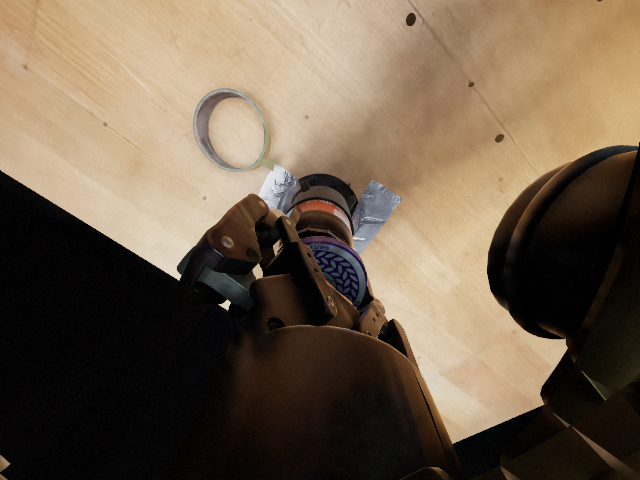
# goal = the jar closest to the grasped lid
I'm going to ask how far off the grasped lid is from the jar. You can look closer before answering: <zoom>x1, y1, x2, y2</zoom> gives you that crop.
<zoom>240, 190, 400, 350</zoom>
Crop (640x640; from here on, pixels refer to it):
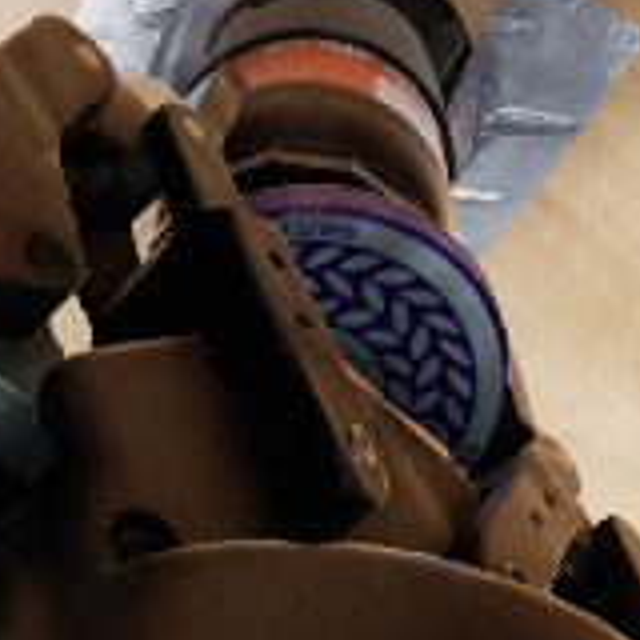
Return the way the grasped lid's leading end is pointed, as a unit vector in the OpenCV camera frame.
[-0.03, -0.36, 0.93]
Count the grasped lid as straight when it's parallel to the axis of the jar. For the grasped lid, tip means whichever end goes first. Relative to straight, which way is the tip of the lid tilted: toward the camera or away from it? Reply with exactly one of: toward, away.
away
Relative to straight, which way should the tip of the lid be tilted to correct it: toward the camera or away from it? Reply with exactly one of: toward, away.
toward
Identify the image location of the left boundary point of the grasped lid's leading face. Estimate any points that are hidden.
[114, 353]
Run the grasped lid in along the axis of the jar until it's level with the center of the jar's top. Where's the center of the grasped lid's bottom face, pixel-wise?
[316, 290]
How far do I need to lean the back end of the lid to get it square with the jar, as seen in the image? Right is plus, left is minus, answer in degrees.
-4°
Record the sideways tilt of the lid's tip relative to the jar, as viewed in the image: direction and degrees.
Left, 4°
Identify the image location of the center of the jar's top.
[292, 301]
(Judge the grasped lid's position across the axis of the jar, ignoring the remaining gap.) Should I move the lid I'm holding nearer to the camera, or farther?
I should move it farther.
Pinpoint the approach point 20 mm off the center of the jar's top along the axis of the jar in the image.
[285, 358]
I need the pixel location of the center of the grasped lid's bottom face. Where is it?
[311, 366]
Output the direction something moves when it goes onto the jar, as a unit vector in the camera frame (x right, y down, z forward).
[0.03, -0.41, 0.91]
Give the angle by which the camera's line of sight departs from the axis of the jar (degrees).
31°
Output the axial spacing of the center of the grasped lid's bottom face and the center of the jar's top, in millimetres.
25.7 mm
